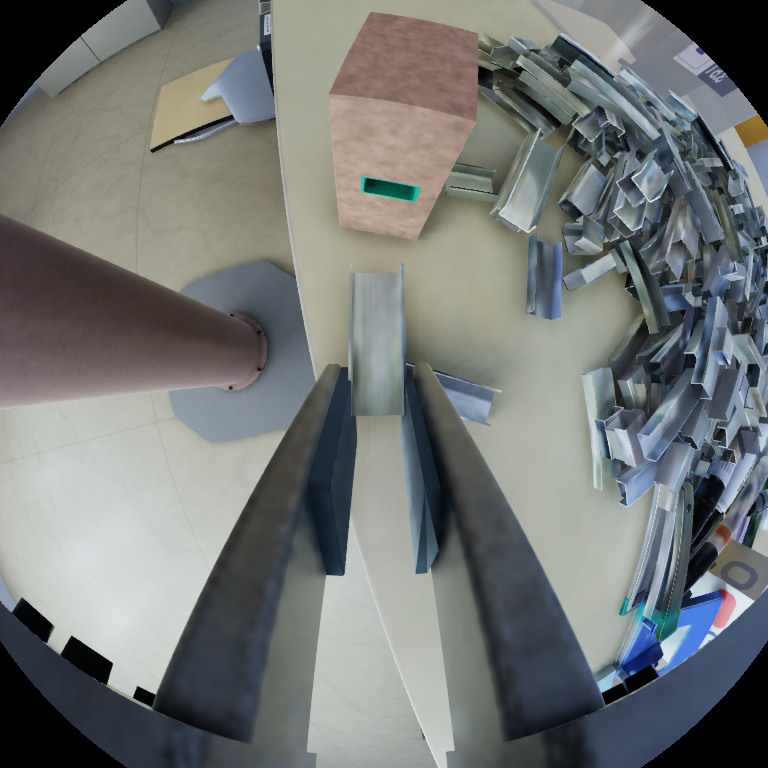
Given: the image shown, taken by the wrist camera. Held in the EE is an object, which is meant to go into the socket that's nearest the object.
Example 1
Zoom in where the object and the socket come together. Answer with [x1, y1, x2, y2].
[200, 100, 570, 470]
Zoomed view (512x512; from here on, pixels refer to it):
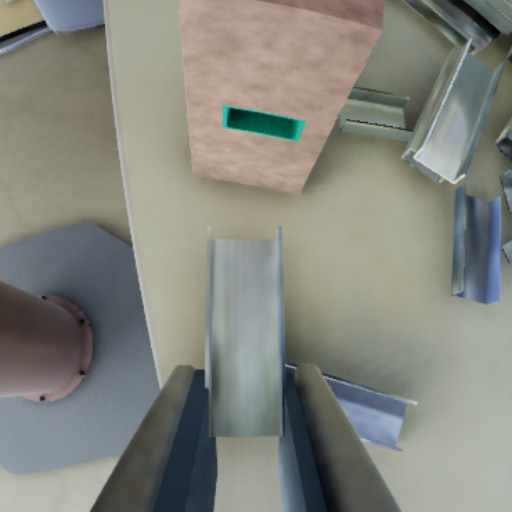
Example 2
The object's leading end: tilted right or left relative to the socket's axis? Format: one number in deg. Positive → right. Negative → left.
-10
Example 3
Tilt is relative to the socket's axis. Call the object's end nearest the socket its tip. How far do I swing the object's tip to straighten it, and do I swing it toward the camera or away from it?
7°, toward the camera
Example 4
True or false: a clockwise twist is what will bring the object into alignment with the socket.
True
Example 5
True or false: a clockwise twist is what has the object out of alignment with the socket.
False
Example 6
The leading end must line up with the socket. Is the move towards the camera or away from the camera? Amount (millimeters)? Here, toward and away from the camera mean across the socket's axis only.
0.3 mm away
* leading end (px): [244, 233]
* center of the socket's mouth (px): [262, 123]
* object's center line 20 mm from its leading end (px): [245, 344]
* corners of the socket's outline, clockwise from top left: [227, 107], [301, 121], [294, 139], [226, 127]
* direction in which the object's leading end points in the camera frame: [-0.01, -1.00, 0.08]
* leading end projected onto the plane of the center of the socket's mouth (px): [266, 123]
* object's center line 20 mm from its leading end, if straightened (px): [224, 344]
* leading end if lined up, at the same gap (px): [240, 233]
